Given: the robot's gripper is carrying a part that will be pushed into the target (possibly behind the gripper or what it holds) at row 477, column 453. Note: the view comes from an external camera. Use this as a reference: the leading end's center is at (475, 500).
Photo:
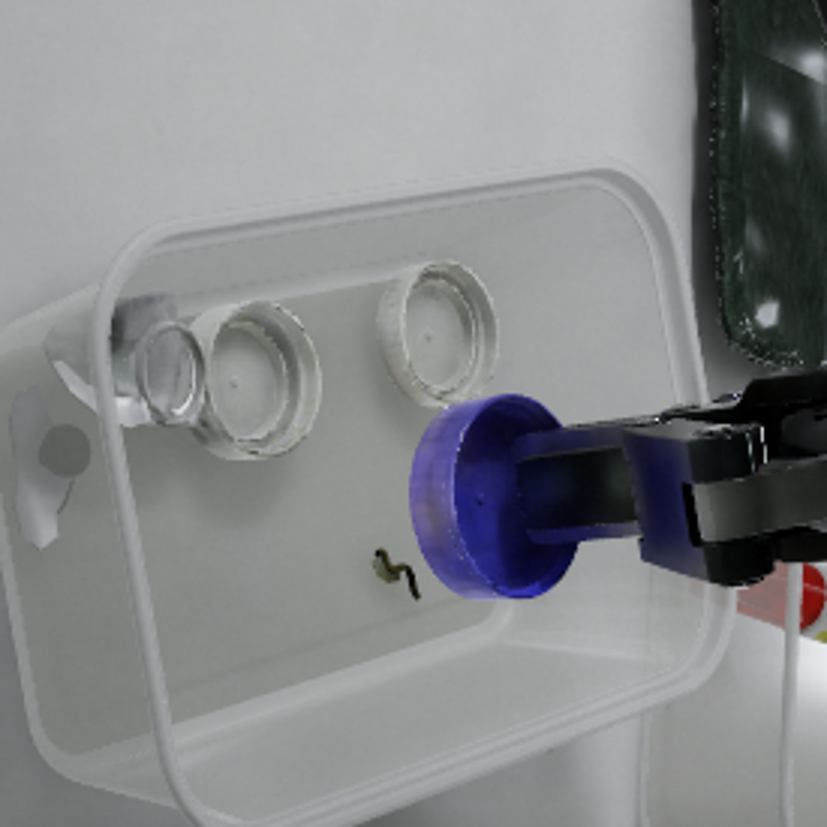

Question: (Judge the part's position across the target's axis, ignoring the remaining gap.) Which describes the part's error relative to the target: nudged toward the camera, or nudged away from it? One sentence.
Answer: It's nudged away from the camera.
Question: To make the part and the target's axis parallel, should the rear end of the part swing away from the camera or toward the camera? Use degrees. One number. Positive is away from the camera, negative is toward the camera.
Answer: -0.3
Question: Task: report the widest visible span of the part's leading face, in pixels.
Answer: 201 px
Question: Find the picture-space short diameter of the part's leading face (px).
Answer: 132 px
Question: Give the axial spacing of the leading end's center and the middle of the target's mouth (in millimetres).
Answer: 3.5 mm
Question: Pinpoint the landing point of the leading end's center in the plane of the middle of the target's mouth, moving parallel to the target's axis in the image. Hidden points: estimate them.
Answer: (462, 501)
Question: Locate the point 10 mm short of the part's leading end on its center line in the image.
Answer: (514, 496)
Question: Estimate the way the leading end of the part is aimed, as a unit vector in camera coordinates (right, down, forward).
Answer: [-0.80, 0.12, 0.59]
